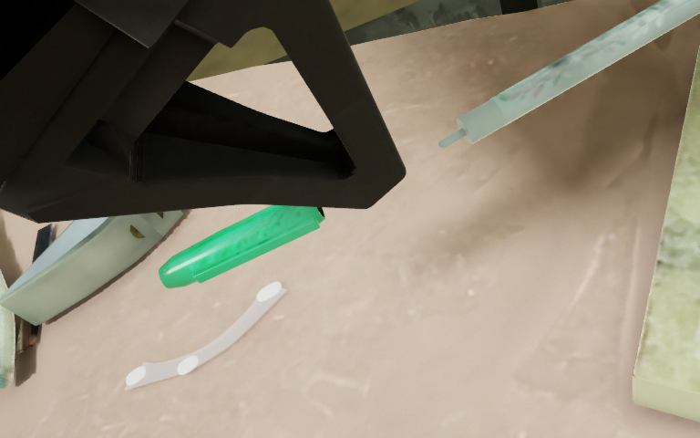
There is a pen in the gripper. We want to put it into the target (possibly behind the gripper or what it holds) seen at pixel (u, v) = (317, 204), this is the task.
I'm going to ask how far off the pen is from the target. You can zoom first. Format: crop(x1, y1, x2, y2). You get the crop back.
crop(230, 0, 560, 330)
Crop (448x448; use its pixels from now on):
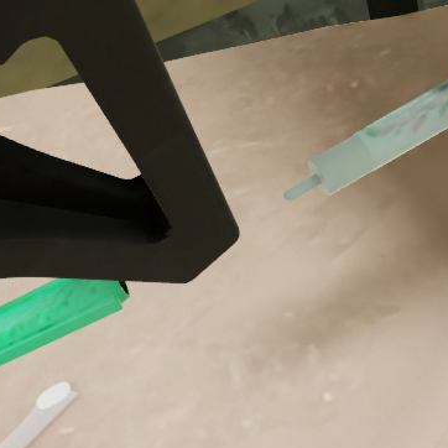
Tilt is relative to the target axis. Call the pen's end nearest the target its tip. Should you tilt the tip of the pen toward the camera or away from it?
away
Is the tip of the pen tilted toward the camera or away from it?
toward
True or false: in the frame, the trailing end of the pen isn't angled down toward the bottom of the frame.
True
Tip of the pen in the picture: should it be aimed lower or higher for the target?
higher
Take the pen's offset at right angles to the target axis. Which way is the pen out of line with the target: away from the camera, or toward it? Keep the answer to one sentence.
It is out of line toward the camera.
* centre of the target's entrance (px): (119, 277)
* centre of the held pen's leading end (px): (284, 198)
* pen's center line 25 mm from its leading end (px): (404, 129)
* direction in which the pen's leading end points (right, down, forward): [-0.87, 0.50, 0.02]
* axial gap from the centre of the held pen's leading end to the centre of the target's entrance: 33.8 mm
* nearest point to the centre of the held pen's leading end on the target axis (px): (282, 197)
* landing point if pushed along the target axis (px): (118, 279)
